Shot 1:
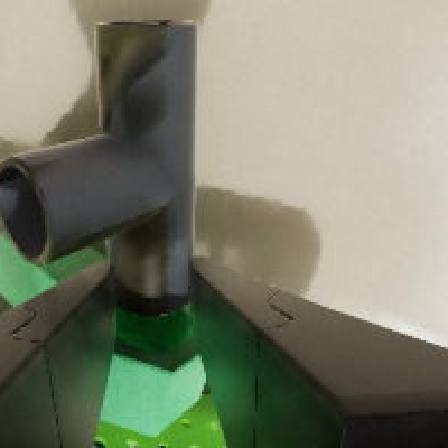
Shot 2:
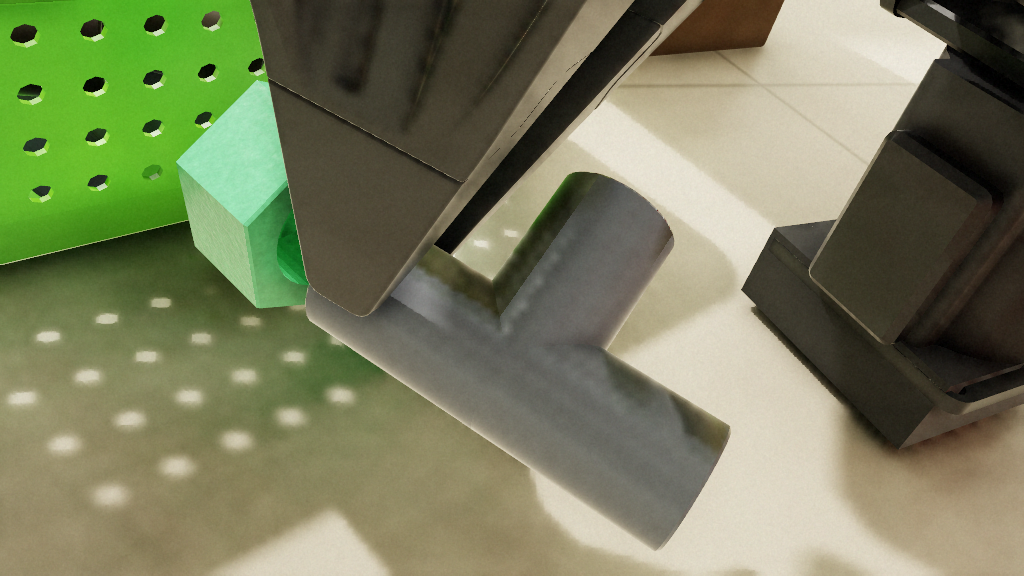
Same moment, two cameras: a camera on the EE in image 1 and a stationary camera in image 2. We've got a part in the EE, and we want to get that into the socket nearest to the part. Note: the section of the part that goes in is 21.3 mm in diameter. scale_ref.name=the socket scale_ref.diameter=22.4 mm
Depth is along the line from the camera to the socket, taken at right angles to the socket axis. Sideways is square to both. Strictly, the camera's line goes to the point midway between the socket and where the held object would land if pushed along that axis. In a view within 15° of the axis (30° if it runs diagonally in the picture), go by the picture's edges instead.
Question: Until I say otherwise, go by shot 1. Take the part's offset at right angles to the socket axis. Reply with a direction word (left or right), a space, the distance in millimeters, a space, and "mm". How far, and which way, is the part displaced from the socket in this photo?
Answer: left 0.9 mm
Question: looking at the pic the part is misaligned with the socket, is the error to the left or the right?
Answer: to the left
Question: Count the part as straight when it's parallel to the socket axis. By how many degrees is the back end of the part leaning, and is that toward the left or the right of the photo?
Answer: 14°, toward the left.
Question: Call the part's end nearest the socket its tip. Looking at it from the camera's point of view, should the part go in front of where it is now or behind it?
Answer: front
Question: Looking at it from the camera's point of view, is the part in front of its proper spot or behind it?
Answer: behind
